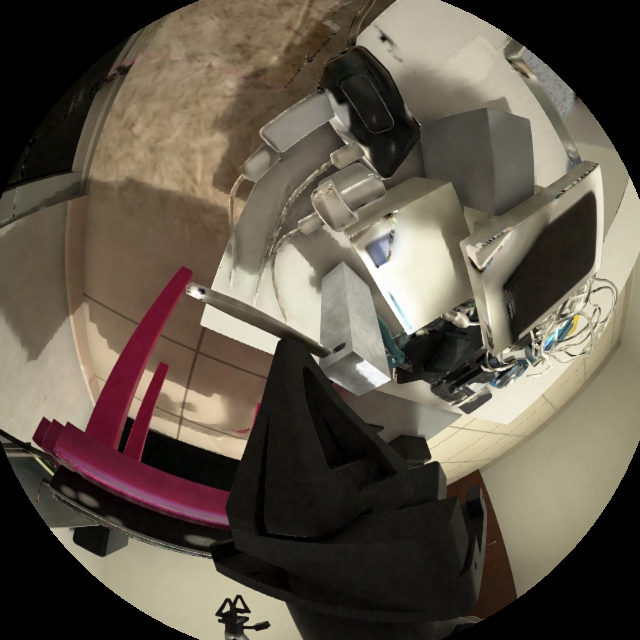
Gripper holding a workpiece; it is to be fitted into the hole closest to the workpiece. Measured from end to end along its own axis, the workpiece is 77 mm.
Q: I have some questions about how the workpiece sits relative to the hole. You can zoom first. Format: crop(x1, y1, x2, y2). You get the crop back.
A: crop(260, 280, 360, 380)
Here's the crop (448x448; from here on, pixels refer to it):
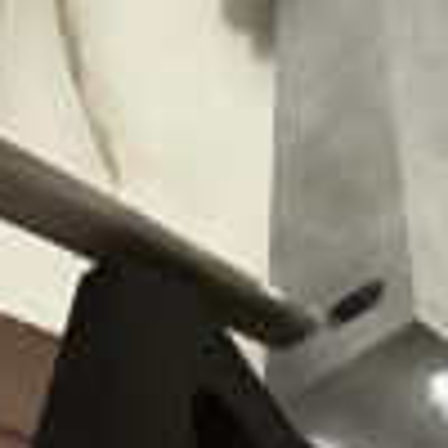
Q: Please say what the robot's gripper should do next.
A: Swing the workpiece's tail end 8 deg up in the image and 5 deg farther from the camera, pivoting on its leading end. Shift the workpiece 6.4 mm up in the image and 1.6 mm closer to the camera. Then slide it straight in.
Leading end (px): [304, 335]
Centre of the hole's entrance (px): [354, 304]
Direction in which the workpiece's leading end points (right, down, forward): [0.74, 0.42, 0.52]
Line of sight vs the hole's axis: 56 deg
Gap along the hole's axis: 2.2 mm
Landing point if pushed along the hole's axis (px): [317, 344]
